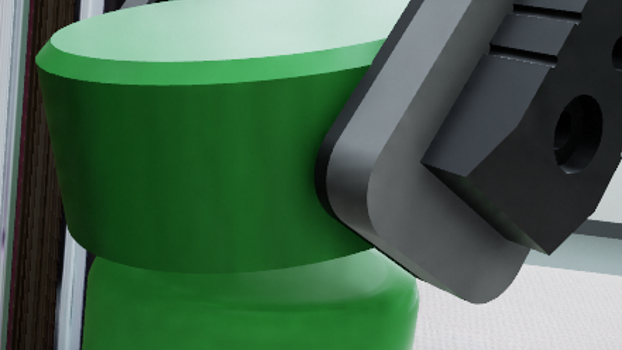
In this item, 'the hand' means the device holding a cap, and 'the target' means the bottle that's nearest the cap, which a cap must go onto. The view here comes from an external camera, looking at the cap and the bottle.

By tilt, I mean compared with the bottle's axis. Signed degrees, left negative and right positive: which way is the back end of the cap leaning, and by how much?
-12°
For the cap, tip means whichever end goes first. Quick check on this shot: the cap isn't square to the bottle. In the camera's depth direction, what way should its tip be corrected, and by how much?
Toward the camera, 8°
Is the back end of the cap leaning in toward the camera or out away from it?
toward
